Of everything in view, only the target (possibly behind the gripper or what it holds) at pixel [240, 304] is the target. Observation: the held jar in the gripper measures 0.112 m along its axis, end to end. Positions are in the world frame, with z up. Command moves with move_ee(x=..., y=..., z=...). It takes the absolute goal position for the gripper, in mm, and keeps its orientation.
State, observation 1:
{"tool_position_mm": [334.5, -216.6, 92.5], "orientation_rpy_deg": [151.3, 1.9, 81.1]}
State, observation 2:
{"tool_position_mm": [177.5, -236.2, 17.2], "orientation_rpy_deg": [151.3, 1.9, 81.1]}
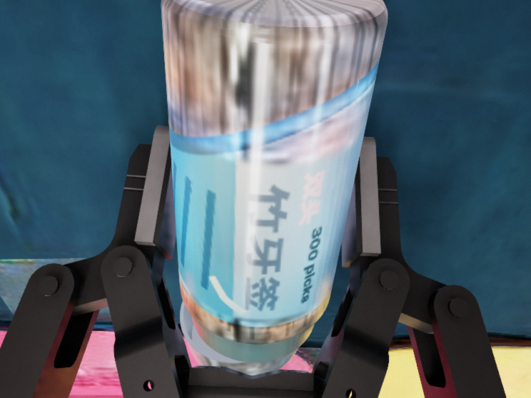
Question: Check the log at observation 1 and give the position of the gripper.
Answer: [334.5, -216.6, 92.5]
